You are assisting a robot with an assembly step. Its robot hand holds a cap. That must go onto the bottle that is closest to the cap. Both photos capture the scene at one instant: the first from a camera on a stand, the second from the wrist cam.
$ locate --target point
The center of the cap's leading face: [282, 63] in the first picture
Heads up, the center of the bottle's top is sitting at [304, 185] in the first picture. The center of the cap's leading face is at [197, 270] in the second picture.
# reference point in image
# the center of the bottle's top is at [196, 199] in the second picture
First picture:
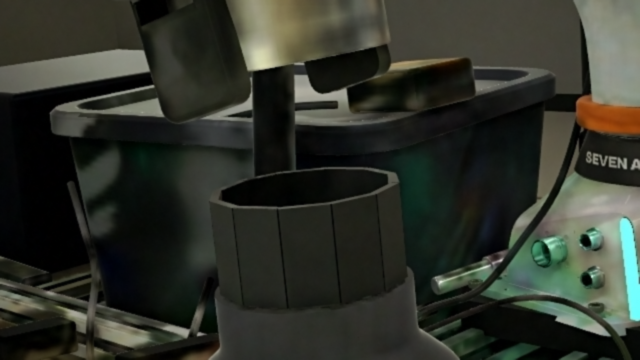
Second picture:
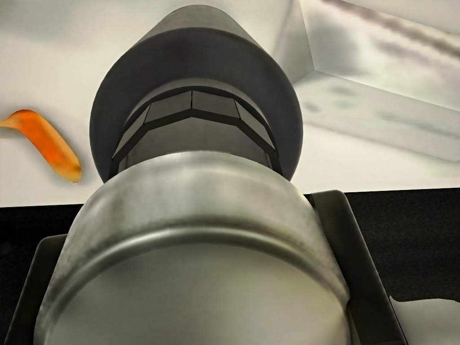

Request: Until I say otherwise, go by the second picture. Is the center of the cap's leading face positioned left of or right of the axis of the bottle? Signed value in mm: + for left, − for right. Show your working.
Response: Leading end at [197, 270], bottle at [196, 199]
Gap along the axis ≈ 28.1 mm
Pushed straight on, it lands at [198, 210]
Its miss has a component of 2.0 px right
Scale that way ≈ 4.16 px/mm
Offset = 2.0 / 4.16 = 0.5 mm
=> -0.5
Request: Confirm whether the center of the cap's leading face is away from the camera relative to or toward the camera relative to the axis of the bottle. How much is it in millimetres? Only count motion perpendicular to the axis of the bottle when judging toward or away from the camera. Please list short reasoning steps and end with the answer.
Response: The second picture: leading end at [197, 270], bottle at [196, 199]
The first picture: leading end at [282, 63], bottle at [304, 185]
Let g be the gap along the axis, d the offset away from the second picture's camera, and s the offset to the right in the second picture
s ≈ 0.5 mm
In the second picture it looks 13.5 mm out along the axis: 0.38 g + 0.92 d = 13.5
In the first picture it looks 28.0 mm out along the axis: 0.98 g + 0.14 d - 0.12 s = 28.0
Solving: g = 28.2 mm, d = 3.0 mm
=> away, 3.0 mm
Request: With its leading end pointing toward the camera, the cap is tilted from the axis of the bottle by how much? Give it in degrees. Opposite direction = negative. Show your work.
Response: If it were straight, the cap would be seen about 30° from end-on
It's seen about 36° from end-on
Its back end leans 36 - 30 = 6° away from the camera, so its leading end points toward the camera
=> 6
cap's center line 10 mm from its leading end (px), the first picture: [273, 19]
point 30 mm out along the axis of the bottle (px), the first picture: [291, 54]
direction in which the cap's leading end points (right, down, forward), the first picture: [0.19, 0.98, 0.12]
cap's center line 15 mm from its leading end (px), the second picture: [199, 324]
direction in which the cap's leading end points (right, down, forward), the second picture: [-0.08, -0.44, 0.90]
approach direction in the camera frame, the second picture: [-0.05, -0.33, 0.94]
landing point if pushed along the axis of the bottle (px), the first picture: [294, 185]
